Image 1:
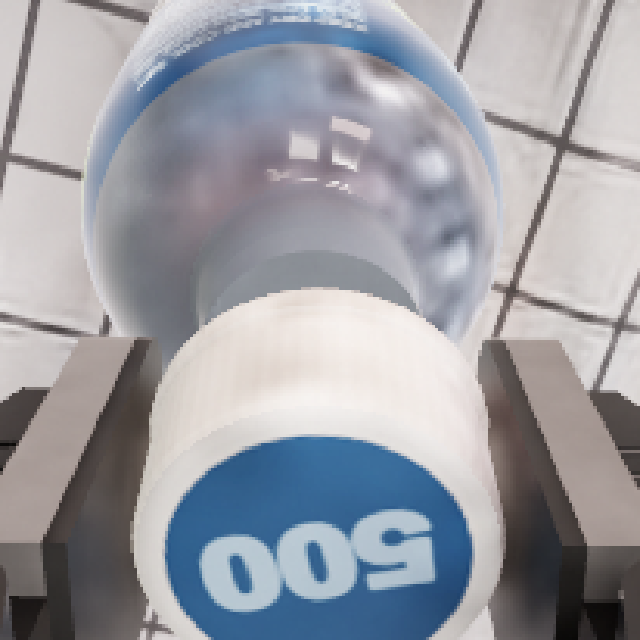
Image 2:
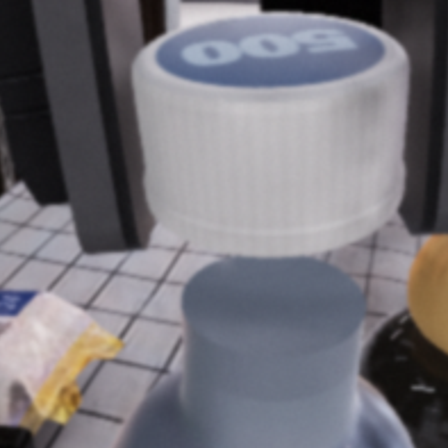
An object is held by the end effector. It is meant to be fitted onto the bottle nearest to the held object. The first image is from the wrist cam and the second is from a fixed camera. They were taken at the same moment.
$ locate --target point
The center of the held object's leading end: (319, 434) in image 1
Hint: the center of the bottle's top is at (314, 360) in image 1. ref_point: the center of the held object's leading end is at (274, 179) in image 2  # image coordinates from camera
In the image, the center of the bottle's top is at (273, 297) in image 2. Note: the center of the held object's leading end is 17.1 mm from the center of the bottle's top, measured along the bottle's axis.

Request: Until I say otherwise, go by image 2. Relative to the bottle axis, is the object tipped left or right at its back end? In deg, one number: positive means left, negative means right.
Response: 3
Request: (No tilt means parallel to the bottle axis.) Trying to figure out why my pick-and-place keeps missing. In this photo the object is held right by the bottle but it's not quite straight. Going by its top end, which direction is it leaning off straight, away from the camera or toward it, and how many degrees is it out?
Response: Toward the camera, 8°
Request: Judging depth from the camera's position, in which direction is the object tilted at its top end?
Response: Toward the camera's position
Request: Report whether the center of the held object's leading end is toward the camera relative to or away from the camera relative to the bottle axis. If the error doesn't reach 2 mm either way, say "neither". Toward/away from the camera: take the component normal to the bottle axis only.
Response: neither
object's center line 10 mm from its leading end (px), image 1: (318, 504)
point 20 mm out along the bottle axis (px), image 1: (327, 453)
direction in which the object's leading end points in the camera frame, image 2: [0.06, 0.78, 0.62]
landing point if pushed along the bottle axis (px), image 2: (269, 296)
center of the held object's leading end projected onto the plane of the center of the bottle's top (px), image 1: (309, 358)
